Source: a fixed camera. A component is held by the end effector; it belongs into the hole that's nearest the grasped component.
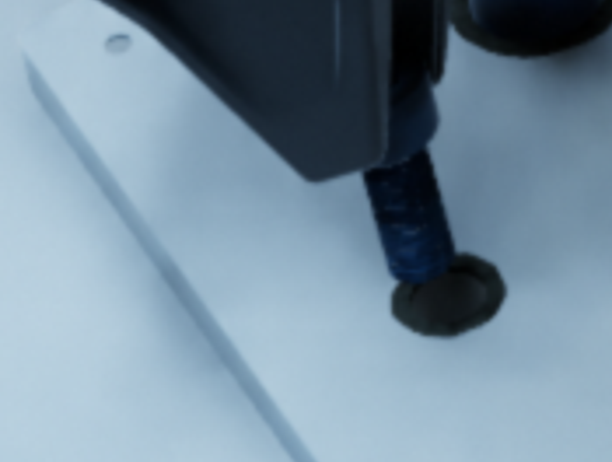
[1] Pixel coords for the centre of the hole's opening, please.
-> (448, 295)
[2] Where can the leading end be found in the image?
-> (422, 262)
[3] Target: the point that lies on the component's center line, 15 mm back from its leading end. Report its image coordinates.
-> (395, 164)
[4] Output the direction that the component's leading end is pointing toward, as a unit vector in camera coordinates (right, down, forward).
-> [0.21, 0.76, 0.61]
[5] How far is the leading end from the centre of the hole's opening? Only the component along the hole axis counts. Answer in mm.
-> 6.2 mm
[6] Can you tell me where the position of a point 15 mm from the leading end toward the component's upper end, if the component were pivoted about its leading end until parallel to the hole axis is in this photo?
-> (402, 173)
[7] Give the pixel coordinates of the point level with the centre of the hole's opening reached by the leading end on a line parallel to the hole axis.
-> (431, 298)
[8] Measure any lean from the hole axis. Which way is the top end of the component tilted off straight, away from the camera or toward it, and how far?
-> Away from the camera, 6.6 degrees
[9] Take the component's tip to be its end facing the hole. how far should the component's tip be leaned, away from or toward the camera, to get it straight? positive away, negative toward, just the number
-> +6.6°
